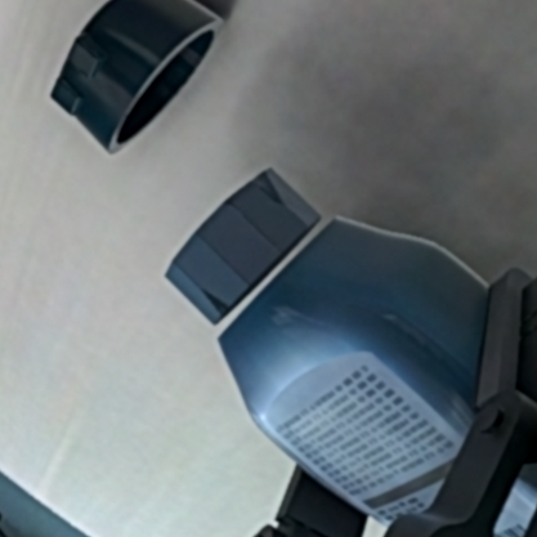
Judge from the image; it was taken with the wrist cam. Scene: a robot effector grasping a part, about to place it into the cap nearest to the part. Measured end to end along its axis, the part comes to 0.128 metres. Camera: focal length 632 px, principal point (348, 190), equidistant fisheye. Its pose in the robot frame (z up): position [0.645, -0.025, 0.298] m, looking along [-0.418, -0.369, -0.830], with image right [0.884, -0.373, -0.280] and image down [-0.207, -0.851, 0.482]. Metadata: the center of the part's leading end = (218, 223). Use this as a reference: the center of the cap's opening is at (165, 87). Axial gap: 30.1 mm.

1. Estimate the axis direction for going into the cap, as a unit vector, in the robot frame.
[-0.48, 0.88, 0.01]
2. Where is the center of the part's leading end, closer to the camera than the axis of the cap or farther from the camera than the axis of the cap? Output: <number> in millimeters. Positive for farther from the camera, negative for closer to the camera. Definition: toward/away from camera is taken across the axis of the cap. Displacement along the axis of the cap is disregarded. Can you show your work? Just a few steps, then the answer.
Leading end at (218, 223), cap at (165, 87)
Gap along the axis ≈ 30.1 mm
Pushed straight in, it lands at (120, 139)
Its miss has a component of 1.0 px closer to the camera
Scale that way ≈ 0.81 px/mm
Offset = 1.0 / 0.81 = 1.2 mm
Final answer: -1.2
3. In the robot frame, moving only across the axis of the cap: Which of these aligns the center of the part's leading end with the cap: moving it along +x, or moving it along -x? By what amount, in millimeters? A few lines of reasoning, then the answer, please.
Move down in the image ≈ -16.0 mm, along [-0.67, -0.37, 0.64]
Move farther from the camera ≈ 1.2 mm, along [-0.57, -0.30, -0.77]
x: -16.0 × -0.67 + 1.2 × -0.57 = 10.0 mm
Final answer: 10.0 mm +x
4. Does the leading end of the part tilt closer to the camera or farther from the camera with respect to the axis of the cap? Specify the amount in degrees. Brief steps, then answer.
If it were straight, the part would be seen about 91° from end-on
It's seen about 81° from end-on
Its rear end leans 91 - 81 = 10° closer to the camera, so its leading end points farther from the camera
Final answer: 10° farther
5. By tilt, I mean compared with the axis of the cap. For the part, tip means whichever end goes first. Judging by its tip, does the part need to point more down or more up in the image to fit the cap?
down
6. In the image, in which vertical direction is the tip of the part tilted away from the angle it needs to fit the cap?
Up
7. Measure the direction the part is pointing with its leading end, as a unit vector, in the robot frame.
[-0.51, 0.84, -0.17]
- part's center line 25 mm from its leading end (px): (296, 299)
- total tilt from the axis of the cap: 11°
